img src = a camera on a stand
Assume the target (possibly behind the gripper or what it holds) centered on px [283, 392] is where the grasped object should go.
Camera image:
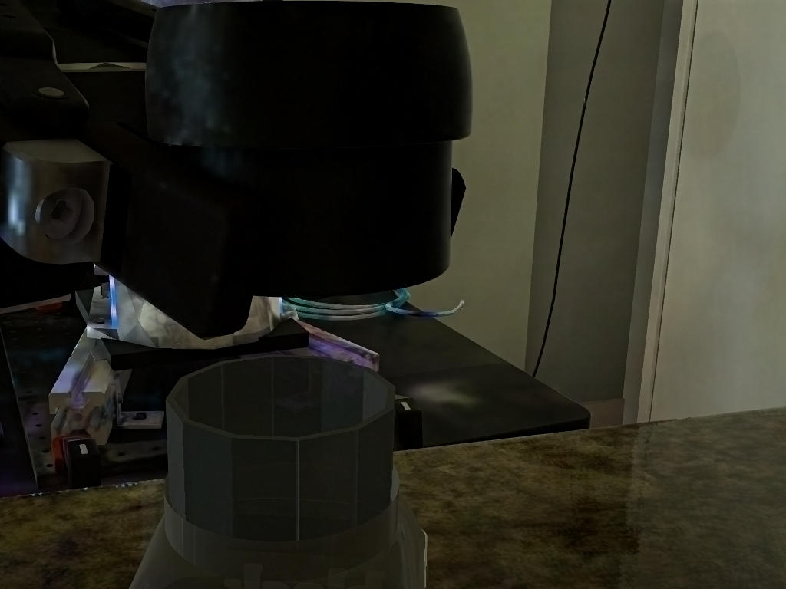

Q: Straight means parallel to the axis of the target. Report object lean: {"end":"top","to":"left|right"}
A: {"end":"top","to":"left"}
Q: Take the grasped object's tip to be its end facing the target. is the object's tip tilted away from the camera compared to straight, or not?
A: no
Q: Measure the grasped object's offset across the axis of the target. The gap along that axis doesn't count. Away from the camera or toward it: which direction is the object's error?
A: Toward the camera.
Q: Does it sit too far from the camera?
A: No.
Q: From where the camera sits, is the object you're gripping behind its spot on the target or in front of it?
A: In front
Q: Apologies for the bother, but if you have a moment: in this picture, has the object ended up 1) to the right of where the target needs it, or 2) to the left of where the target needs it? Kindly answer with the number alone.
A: 1
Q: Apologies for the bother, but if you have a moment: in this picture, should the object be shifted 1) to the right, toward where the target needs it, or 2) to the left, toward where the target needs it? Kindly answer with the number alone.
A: 2
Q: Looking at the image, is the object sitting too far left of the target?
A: No
